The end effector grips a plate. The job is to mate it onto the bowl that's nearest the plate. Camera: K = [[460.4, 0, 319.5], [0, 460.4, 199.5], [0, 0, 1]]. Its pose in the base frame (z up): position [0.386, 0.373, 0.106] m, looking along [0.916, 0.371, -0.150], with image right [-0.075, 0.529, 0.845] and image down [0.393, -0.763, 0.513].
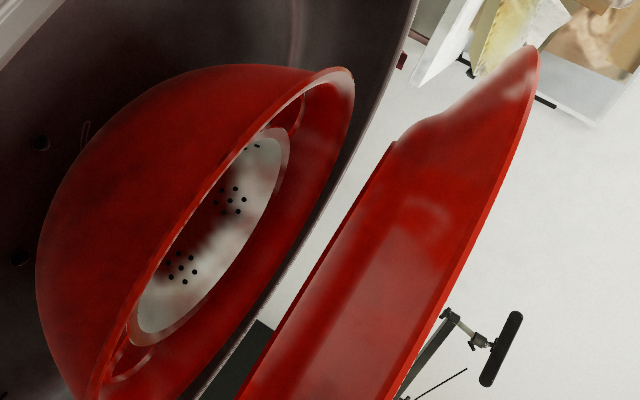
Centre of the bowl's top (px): (250,255)
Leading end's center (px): (305,284)
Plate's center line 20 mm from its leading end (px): (343,308)
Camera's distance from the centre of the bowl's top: 18.7 cm
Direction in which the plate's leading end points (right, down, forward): [-0.85, -0.52, 0.08]
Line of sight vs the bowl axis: 78 deg
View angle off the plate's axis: 89 deg
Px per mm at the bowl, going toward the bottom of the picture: 2.5
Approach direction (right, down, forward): [-0.85, -0.51, 0.15]
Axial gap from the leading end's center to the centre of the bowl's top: 22.6 mm
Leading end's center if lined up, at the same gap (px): (297,286)
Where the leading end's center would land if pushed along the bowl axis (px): (264,258)
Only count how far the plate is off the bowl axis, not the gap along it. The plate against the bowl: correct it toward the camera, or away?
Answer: toward the camera
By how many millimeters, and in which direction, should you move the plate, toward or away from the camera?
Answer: 29.1 mm toward the camera
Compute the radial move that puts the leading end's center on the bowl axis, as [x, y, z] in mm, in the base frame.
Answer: [-28.0, -8.3, 0.0]
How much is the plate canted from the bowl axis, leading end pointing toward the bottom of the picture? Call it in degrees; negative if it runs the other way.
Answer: 1
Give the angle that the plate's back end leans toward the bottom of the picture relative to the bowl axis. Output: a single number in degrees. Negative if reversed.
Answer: -1
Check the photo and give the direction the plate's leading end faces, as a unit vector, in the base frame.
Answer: [-0.07, -0.03, -1.00]
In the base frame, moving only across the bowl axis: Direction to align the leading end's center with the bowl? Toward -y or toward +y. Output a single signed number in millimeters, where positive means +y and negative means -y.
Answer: -8.3
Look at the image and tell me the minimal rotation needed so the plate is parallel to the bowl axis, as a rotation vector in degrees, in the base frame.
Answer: [1, -4, 0]
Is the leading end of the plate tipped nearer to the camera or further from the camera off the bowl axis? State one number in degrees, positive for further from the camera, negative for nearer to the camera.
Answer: -4
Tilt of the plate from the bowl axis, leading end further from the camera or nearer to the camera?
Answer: Nearer
